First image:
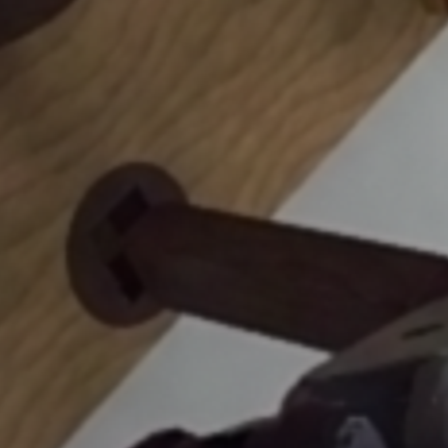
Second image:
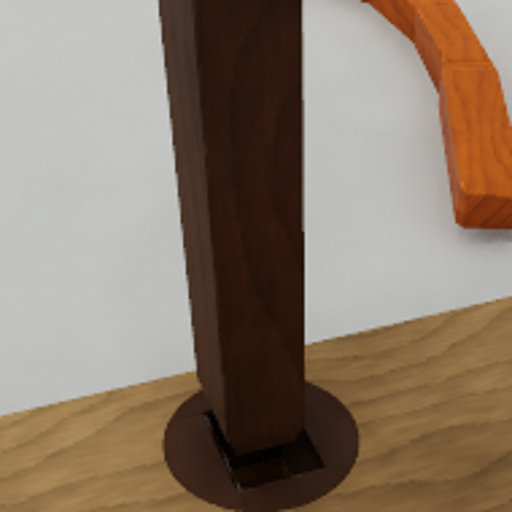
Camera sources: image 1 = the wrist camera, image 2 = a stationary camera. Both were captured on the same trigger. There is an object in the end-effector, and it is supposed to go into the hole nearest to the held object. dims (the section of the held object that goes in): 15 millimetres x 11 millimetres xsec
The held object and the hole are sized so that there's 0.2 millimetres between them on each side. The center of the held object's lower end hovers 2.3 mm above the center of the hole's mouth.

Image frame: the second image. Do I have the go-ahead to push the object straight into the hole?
Not yet. Shift the object 1 mm right and 1 mm to the near side. Then guide it straight in.
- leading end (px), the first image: (150, 250)
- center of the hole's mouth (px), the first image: (133, 244)
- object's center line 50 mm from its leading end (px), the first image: (379, 304)
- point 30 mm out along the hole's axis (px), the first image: (259, 269)
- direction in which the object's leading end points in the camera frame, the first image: [-0.75, -0.10, 0.65]
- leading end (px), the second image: (251, 421)
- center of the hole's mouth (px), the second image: (261, 439)
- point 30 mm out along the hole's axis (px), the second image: (254, 262)
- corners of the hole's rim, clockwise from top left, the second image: (205, 413), (282, 394), (320, 466), (238, 488)
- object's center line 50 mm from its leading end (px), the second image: (231, 71)
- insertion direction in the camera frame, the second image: [-0.04, 0.68, 0.73]
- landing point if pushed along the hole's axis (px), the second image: (251, 432)
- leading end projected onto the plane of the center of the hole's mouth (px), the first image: (141, 249)
